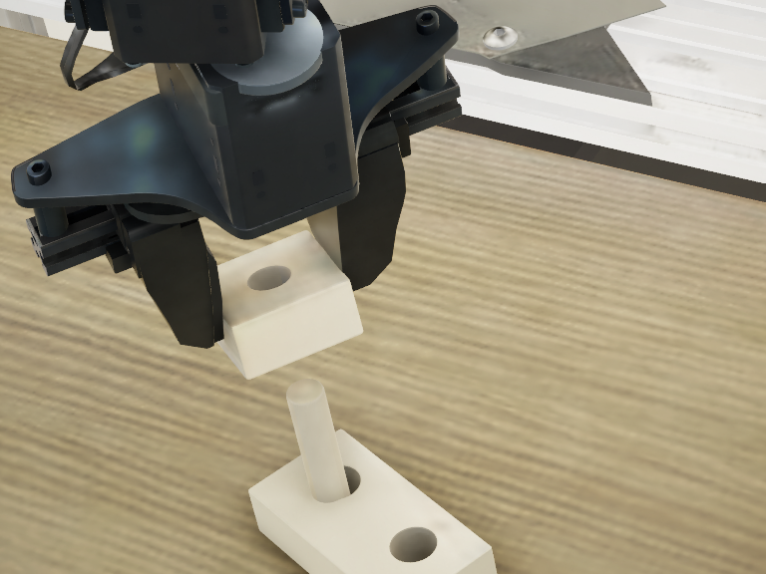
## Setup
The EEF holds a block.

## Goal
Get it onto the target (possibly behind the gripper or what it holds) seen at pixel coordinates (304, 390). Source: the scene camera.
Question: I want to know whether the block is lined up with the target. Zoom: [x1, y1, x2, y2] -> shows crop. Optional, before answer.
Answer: [150, 220, 390, 460]
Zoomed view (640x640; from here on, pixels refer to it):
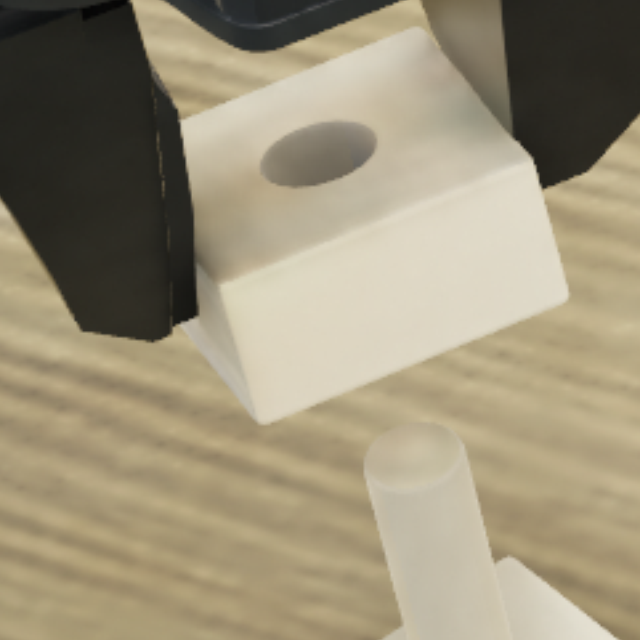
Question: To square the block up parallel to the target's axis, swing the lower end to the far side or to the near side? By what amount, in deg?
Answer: 11° to the far side
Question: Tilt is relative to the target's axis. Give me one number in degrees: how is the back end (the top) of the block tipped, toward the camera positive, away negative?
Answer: -11°
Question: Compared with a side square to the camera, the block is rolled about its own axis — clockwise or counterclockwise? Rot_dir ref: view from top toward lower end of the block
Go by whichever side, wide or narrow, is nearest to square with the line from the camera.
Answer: counterclockwise
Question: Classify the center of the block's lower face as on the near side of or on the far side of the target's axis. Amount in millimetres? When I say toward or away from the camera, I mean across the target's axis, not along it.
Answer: 3.9 mm to the far side
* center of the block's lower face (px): [360, 295]
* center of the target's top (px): [411, 453]
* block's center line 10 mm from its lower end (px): [333, 200]
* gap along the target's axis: 16.2 mm
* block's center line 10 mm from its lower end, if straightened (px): [339, 211]
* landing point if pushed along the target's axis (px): [394, 427]
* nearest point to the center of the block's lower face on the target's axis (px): [378, 321]
